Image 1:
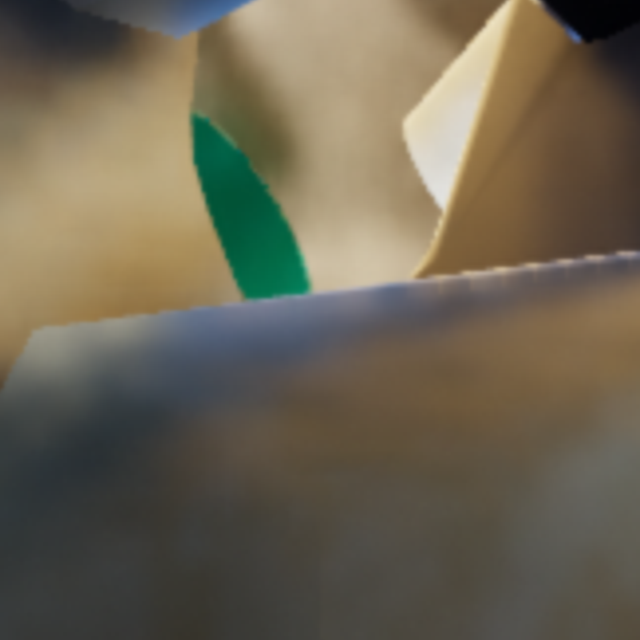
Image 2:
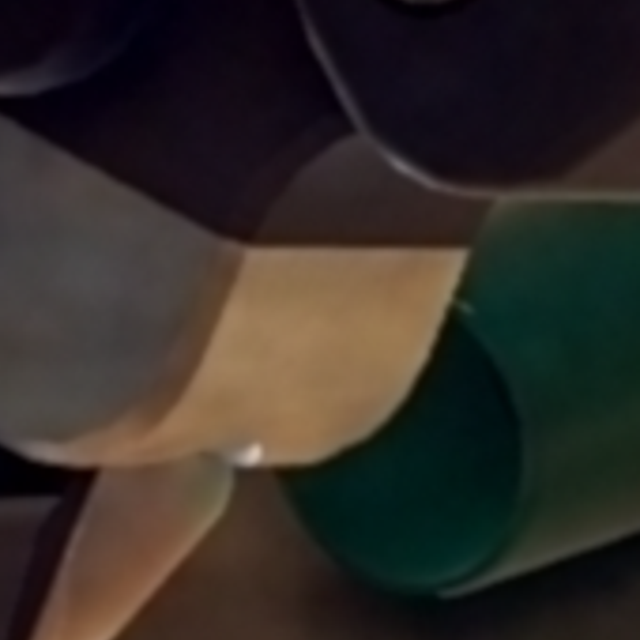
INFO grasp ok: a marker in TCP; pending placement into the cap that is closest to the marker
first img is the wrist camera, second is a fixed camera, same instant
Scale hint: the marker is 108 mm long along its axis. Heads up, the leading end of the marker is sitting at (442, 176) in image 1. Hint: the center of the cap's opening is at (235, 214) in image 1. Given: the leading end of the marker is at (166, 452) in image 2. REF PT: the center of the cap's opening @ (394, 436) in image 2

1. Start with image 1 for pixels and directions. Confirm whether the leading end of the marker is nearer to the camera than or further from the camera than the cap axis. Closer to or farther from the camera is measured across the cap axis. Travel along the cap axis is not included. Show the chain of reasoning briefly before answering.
Image 1: leading end at (442, 176), cap at (235, 214)
Image 2: leading end at (166, 452), cap at (394, 436)
Let g be the gap along the axis, d the offset away from image 1's camera, and s the offset downward in image 1
s ≈ 4.6 mm
In image 1 it looks 11.3 mm out along the axis: 0.94 g + 0.33 d - 0.01 s = 11.3
In image 2 it looks 9.9 mm out along the axis: 0.63 g + 0.71 d + 0.3 s = 9.9
Solving: g = 11.4 mm, d = 1.9 mm
=> Further
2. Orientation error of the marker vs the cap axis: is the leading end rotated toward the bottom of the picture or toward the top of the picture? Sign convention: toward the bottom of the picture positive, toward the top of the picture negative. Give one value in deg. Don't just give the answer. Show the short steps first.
Leading end at (442, 176)
10 mm back along its center line: (586, 91)
If it were straight, that would be at (585, 89)
The difference has a component of 2.2 px toward the bottom of the picture
At about 17.29 px/mm, that's 2.2 / 17.29 = 0.1 mm
Its rear end leans asin(0.1 / 10) = 1° that way, so its leading end points toward the top of the picture
=> -1
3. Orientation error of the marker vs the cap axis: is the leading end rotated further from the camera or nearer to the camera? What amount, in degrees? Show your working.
If it were straight, the marker would be seen about 75° from end-on
It's seen about 75° from end-on
Its rear end leans 75 - 75 = 0°
=> 0 degrees
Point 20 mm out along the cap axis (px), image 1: (517, 37)
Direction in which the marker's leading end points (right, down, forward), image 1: [-0.83, 0.51, 0.22]
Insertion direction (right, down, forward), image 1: [-0.82, 0.52, 0.22]
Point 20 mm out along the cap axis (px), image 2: (128, 551)
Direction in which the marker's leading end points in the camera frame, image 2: [0.70, -0.32, 0.64]
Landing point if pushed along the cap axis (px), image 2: (314, 391)
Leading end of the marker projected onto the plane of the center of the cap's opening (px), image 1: (284, 274)
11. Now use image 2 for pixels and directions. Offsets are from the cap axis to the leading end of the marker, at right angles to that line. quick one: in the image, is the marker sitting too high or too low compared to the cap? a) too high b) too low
a
